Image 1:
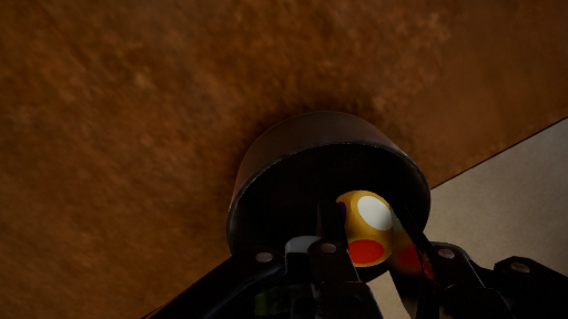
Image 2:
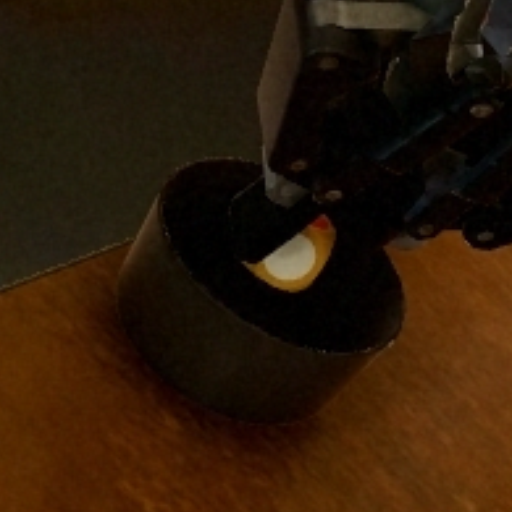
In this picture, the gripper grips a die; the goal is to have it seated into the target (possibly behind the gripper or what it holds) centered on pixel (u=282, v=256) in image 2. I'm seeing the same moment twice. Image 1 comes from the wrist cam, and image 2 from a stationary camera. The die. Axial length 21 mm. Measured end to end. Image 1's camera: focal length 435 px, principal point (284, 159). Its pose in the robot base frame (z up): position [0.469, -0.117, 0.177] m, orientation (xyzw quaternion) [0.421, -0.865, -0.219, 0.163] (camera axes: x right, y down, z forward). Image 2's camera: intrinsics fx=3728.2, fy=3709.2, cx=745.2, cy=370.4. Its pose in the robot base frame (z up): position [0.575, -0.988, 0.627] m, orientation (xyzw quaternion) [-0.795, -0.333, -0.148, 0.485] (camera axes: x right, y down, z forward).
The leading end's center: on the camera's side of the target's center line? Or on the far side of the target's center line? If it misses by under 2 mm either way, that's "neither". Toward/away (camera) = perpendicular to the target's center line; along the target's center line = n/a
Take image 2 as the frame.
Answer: camera's side
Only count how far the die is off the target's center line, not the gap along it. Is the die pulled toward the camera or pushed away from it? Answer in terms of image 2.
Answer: pulled
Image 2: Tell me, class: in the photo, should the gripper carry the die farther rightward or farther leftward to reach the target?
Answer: It should carry it farther rightward.
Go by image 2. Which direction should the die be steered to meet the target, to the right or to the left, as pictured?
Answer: It should be steered to the right.
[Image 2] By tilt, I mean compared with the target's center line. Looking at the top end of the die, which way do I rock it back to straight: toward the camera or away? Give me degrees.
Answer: Toward the camera, 14°
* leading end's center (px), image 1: (358, 206)
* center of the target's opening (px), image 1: (329, 225)
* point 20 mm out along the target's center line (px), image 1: (339, 260)
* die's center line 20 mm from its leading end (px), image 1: (363, 248)
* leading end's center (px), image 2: (267, 271)
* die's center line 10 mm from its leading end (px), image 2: (285, 244)
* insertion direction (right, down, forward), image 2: [-0.56, 0.67, 0.49]
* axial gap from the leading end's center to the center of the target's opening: 2 mm
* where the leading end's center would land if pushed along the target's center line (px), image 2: (263, 277)
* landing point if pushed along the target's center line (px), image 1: (356, 203)
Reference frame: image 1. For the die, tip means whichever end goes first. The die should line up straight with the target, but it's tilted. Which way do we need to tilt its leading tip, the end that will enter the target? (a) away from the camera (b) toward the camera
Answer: a
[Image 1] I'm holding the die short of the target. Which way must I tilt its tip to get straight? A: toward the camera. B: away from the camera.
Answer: B
